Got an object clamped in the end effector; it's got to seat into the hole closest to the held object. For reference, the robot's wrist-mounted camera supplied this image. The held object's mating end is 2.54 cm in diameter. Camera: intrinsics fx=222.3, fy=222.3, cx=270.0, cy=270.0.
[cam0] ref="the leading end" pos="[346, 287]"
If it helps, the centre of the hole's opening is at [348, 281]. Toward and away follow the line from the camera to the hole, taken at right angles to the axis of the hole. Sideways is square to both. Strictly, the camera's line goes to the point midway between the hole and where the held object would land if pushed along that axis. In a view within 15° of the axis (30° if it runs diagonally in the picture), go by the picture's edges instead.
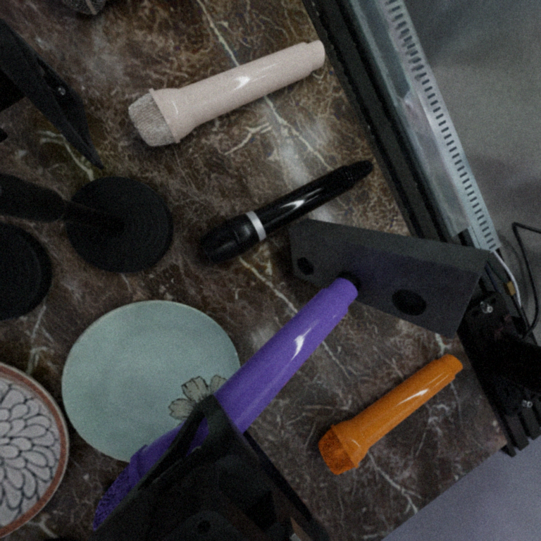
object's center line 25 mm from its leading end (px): [330, 304]
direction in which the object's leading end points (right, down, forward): [0.72, -0.59, 0.37]
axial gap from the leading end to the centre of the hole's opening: 8.0 mm
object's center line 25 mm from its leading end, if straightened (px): [332, 301]
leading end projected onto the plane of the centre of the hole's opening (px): [350, 283]

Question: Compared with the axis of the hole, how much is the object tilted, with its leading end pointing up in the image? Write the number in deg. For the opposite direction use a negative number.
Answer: 1

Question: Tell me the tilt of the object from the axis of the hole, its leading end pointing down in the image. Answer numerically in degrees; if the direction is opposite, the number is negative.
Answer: -1

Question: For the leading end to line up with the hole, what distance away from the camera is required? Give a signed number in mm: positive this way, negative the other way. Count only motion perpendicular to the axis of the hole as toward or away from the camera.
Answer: 0.2

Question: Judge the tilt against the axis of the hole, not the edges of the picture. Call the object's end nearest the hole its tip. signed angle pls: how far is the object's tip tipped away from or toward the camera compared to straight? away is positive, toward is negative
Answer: -12°

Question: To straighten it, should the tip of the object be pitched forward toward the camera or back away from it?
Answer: The tip should be pitched back away from the camera.
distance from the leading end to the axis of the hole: 2.7 mm
